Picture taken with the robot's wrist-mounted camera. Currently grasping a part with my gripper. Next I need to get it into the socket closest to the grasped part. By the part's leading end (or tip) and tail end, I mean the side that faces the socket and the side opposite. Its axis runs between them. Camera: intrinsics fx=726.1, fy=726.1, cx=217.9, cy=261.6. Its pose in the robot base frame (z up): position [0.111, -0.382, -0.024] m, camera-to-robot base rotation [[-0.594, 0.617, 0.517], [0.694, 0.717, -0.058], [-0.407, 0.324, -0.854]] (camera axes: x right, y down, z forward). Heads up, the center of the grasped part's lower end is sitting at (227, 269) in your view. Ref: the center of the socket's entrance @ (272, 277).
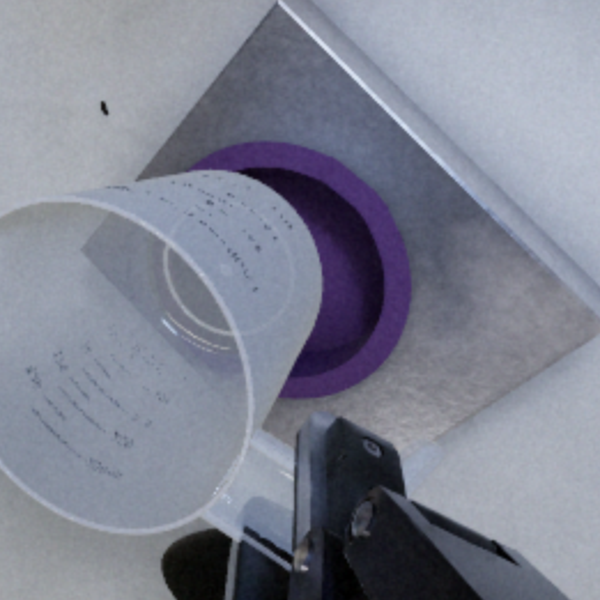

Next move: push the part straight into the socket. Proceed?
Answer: Not yet. Swing the part's tail end 3.4° down in the image, pivoting on its leading end. Shift the part 13.8 mm right and 2.8 mm down in the image. Then slide it straight in.

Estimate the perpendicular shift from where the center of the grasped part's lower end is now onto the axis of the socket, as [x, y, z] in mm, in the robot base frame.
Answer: [-6.8, 12.3, 0.0]

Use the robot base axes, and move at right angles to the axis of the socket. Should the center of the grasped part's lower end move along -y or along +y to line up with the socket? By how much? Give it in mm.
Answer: +y, 12.3 mm

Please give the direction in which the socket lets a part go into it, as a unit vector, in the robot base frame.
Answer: [0.00, 0.00, -1.00]

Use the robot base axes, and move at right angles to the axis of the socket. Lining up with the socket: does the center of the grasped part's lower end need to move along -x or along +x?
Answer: -x

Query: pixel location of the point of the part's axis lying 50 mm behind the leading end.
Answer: (156, 321)

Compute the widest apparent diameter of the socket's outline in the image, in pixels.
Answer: 224 px

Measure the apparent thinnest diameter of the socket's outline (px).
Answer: 197 px

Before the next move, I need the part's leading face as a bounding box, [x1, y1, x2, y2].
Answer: [144, 175, 318, 356]

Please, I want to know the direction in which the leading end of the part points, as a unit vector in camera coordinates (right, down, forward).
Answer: [0.39, -0.27, 0.88]

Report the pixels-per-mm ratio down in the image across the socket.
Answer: 2.8

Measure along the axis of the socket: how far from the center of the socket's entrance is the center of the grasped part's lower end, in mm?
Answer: 5.7 mm

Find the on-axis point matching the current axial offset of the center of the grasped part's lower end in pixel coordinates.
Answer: (266, 283)

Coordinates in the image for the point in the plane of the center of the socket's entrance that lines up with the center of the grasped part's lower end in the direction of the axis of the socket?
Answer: (234, 263)
